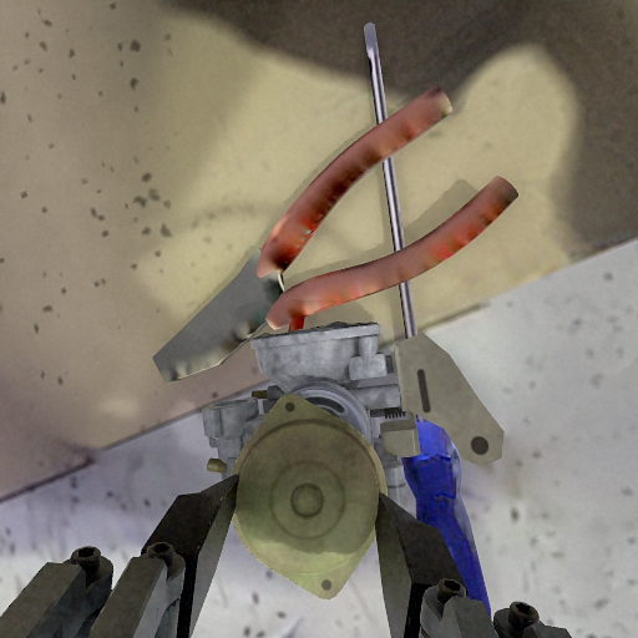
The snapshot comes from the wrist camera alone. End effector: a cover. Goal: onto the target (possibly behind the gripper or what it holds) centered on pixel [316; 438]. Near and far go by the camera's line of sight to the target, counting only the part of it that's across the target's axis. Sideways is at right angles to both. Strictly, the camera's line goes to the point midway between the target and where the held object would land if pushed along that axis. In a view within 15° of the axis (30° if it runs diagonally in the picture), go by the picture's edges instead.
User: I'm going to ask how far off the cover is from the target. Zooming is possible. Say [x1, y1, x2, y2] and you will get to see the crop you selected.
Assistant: [170, 288, 520, 638]
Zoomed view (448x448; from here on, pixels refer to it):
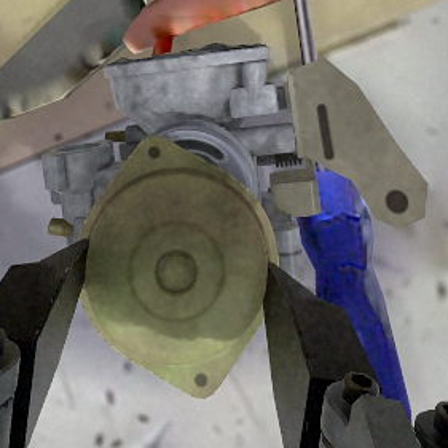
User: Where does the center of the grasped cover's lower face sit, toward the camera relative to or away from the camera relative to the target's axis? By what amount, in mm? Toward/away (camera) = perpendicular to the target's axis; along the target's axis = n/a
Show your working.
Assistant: Leading end at (177, 262), target at (188, 193)
Gap along the axis ≈ 4.8 mm
Pushed straight on, it lands at (179, 256)
Its miss has a component of 60.9 px away from the camera
Scale that way ≈ 3.73 px/mm
Offset = 60.9 / 3.73 = 16.3 mm
=> away, 16.3 mm
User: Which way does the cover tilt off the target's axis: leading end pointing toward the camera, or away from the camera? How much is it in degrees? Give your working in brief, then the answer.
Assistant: If it were straight, the cover would be seen about 20° from end-on
It's seen about 11° from end-on
Its rear end leans 20 - 11 = 9° toward the camera, so its leading end points away from the camera
=> away, 9°
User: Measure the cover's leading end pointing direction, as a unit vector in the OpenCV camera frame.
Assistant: [-0.01, 0.16, 0.99]
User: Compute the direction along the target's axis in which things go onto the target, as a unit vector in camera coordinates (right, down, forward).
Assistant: [0.11, 0.02, 0.99]
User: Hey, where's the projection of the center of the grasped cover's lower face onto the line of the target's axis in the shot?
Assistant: (185, 197)
